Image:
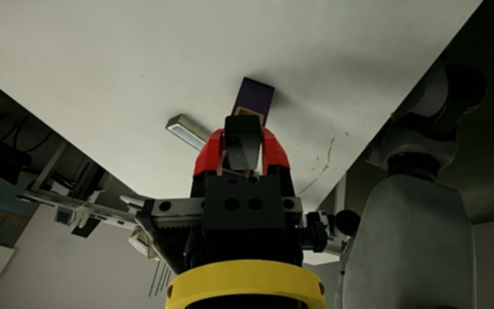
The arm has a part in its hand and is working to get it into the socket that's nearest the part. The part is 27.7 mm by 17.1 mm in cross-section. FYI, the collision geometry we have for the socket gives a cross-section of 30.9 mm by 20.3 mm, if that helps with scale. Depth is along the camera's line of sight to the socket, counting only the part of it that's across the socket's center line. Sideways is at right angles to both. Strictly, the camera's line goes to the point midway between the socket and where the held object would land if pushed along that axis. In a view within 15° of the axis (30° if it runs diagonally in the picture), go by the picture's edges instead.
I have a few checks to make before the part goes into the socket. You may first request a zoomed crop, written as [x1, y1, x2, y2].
[210, 110, 310, 210]
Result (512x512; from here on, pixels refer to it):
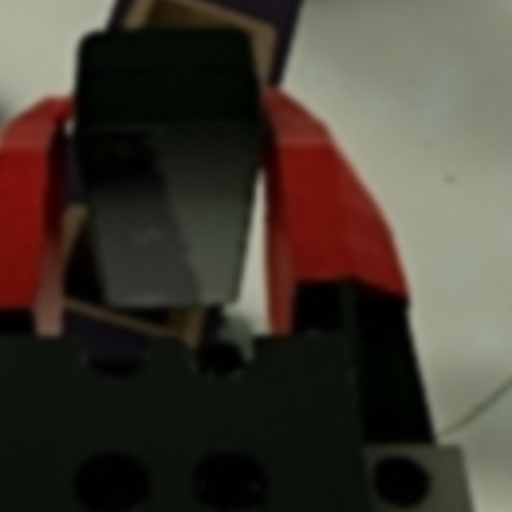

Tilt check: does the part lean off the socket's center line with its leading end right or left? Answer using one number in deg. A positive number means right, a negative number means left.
+9

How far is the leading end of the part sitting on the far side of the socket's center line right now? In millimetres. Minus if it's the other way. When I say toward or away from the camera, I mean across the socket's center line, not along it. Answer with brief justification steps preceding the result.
Leading end at (170, 270), socket at (129, 273)
Gap along the axis ≈ 21.5 mm
Pushed straight in, it lands at (151, 306)
Its miss has a component of 19.7 px toward the camera
Scale that way ≈ 4.09 px/mm
Offset = 19.7 / 4.09 = 4.8 mm
So: -4.8

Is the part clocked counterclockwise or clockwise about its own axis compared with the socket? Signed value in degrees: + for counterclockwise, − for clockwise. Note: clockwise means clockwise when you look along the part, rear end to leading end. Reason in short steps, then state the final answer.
Across its leading end, its midline runs from (111, 272) to (229, 268)
Matched to the socket, that would run from (113, 255) to (228, 284)
So it's rolled about 17° counterclockwise
So: +17

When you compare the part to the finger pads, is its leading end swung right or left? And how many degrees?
right, 1°

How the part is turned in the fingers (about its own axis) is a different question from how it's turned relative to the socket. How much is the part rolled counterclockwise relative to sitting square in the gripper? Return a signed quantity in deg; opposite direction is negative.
+1

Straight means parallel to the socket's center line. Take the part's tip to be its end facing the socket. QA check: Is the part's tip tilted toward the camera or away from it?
The tip is tilted 9° away from the camera.

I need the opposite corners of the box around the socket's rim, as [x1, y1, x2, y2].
[50, 213, 205, 334]

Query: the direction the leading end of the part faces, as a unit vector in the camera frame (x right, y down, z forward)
[-0.01, 0.34, 0.94]

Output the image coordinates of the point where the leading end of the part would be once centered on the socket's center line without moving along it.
(146, 235)
